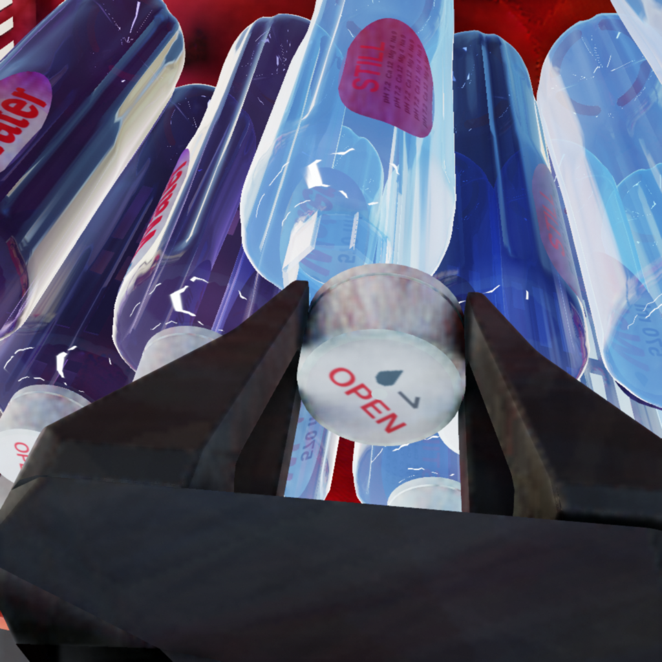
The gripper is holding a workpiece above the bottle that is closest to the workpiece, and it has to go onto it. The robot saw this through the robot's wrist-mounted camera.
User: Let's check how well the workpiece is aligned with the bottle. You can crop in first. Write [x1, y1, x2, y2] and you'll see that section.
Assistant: [230, 80, 610, 460]
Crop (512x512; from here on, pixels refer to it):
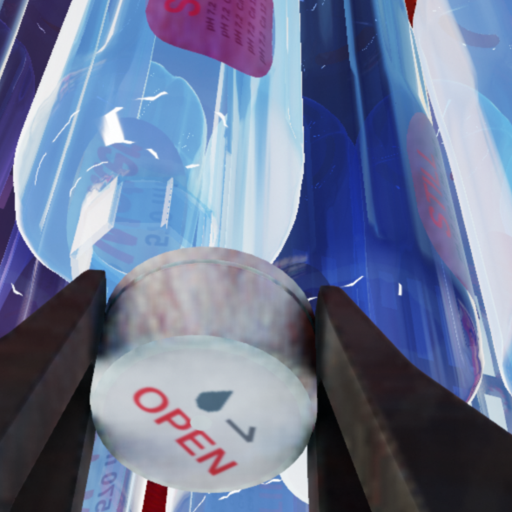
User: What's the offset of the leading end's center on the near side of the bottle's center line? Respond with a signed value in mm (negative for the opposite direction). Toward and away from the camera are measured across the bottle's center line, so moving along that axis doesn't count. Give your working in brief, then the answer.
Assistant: Leading end at (208, 331), bottle at (139, 280)
Gap along the axis ≈ 29.4 mm
Pushed straight on, it lands at (217, 223)
Its miss has a component of 66.2 px to the near side
Scale that way ≈ 4.61 px/mm
Offset = 66.2 / 4.61 = 14.4 mm
Final answer: 14.4
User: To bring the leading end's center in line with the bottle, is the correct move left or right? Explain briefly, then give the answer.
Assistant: Leading end at (208, 331), bottle at (139, 280)
Gap along the axis ≈ 29.4 mm
Pushed straight on, it lands at (217, 223)
Its miss has a component of 70.0 px right
Scale that way ≈ 5.63 px/mm
Offset = 70.0 / 5.63 = 12.4 mm
Final answer: left
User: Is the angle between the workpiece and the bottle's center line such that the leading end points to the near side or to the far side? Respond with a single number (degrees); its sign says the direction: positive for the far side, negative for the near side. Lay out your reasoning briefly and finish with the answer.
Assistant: Leading end at (208, 331)
10 mm back along its center line: (205, 375)
If it were straight, that would be at (205, 374)
The difference has a component of 0.8 px to the far side
At about 5.16 px/mm, that's 0.8 / 5.16 = 0.2 mm
Its back end leans asin(0.2 / 10) = 1° that way, so its leading end points to the near side
Final answer: -1
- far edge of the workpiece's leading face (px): (196, 405)
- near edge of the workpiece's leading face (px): (222, 245)
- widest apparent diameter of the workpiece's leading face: 212 px
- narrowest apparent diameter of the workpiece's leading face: 161 px
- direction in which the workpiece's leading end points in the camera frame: [0.11, -0.65, 0.75]
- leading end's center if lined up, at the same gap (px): (121, 389)
